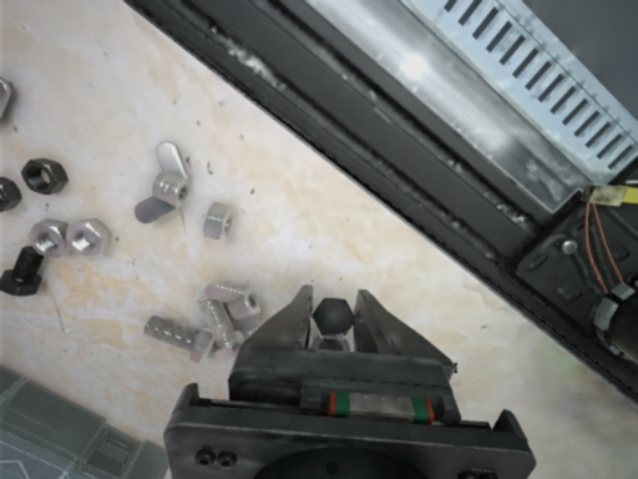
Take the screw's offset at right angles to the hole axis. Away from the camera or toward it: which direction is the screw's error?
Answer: Toward the camera.
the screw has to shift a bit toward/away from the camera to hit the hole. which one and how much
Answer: away, 2.4 mm
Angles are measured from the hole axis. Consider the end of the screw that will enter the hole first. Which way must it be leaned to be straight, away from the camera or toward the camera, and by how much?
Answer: Toward the camera, 14.4°
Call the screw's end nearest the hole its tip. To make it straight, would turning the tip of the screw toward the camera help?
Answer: Yes
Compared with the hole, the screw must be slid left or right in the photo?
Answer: Right
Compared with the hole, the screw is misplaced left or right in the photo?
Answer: Left
